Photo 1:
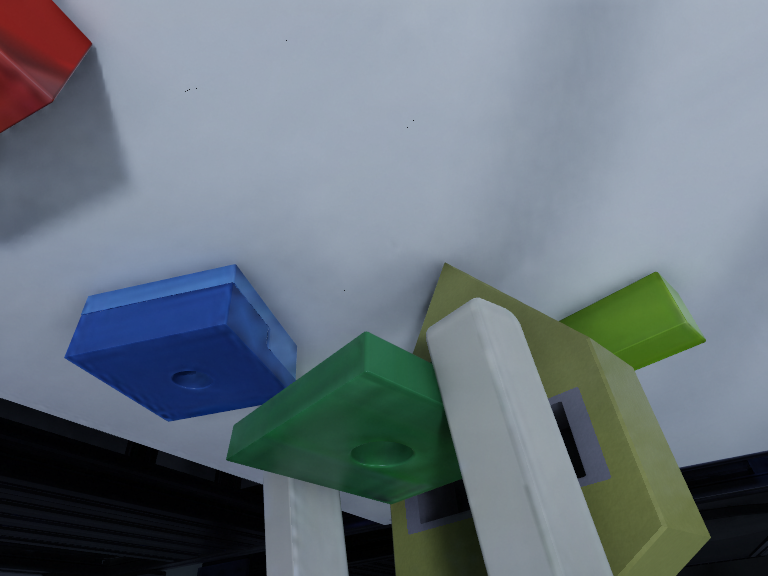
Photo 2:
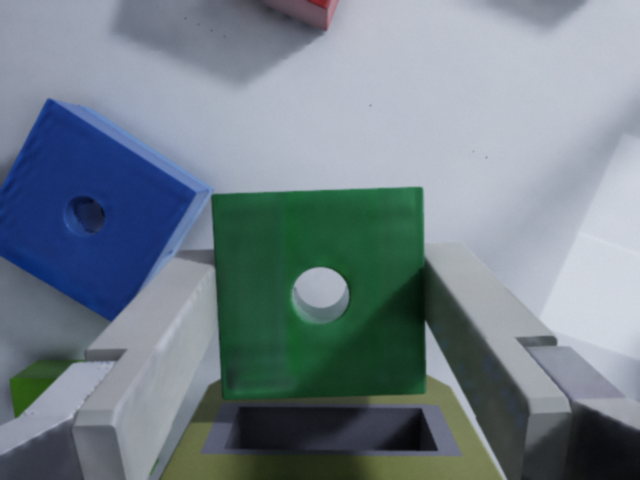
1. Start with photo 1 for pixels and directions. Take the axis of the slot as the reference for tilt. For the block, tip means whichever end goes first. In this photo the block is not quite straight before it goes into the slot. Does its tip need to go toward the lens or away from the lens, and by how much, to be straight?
Away from the lens, 4°
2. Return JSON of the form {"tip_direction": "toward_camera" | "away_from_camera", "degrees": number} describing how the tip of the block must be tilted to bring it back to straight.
{"tip_direction": "away_from_camera", "degrees": 4}
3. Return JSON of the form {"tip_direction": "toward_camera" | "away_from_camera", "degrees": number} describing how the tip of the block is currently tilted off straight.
{"tip_direction": "toward_camera", "degrees": 4}
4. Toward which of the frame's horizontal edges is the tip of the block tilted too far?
Toward the bottom edge
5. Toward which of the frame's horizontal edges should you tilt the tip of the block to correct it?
Toward the top edge
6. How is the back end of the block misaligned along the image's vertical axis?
Tilted up
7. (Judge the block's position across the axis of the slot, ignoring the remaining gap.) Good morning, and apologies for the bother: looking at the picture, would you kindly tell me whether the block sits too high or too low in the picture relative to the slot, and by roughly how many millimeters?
Too high, by 3 mm
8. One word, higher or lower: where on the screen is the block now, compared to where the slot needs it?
higher
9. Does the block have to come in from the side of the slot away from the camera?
Yes
